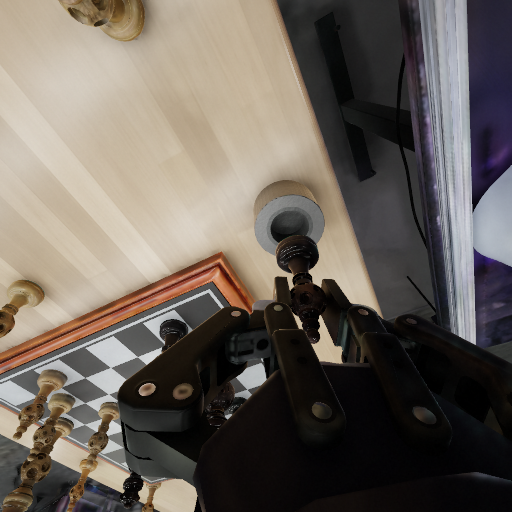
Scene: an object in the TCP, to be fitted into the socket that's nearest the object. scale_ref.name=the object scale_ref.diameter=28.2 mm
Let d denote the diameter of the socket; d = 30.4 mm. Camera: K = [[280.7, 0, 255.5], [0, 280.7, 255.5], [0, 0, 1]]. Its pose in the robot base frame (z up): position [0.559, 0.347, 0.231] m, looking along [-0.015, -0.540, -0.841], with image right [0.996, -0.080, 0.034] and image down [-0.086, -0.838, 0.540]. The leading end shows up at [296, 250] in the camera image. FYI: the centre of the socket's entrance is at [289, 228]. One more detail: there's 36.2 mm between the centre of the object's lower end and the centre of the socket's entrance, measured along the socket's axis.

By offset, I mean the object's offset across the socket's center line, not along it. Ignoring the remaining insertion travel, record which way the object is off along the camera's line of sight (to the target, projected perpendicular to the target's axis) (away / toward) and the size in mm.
Toward, 2.1 mm
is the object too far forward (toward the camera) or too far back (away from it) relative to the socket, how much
too far forward, 2.1 mm
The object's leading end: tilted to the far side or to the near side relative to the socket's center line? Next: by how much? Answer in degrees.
near side, 8.8°
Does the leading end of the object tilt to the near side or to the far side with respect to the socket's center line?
near side
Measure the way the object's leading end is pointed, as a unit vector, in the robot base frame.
[0.02, 0.16, -0.99]
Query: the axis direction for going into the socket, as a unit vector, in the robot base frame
[0.00, 0.00, -1.00]
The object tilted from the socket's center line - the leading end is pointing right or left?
right
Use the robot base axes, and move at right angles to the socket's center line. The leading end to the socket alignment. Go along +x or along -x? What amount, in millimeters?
+x, 0.5 mm
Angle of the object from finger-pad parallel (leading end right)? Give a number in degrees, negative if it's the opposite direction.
-2.5
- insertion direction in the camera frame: [-0.03, -0.54, 0.84]
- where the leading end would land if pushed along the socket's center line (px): [288, 226]
